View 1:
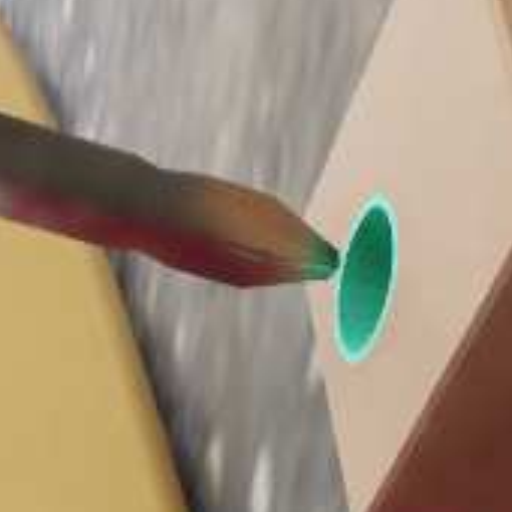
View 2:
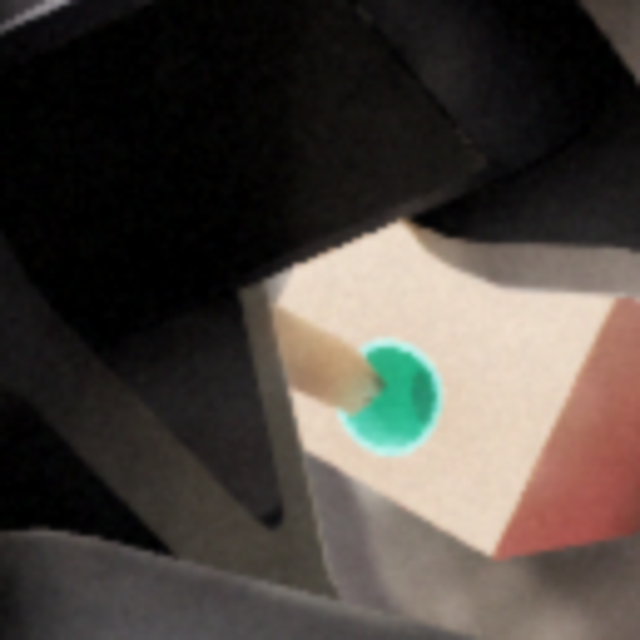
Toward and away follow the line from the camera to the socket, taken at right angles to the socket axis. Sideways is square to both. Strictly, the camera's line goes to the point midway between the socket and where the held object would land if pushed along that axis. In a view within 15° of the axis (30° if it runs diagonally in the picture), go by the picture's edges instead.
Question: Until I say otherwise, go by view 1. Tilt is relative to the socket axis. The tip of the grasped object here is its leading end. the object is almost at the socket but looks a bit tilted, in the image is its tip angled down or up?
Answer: its tip is angled down.
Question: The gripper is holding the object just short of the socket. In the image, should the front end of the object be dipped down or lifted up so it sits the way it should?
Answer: up
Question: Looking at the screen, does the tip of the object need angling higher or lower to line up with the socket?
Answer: Higher
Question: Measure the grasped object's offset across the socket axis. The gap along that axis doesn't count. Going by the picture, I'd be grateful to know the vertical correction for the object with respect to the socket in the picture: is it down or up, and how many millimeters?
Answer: Down, 0.7 mm
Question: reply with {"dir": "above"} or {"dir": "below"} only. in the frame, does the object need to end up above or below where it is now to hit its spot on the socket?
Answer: {"dir": "below"}
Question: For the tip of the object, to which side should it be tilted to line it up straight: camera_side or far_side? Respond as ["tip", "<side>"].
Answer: ["tip", "camera_side"]
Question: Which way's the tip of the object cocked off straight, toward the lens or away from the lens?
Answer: Away
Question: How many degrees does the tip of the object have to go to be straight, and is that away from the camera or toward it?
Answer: 10°, toward the camera
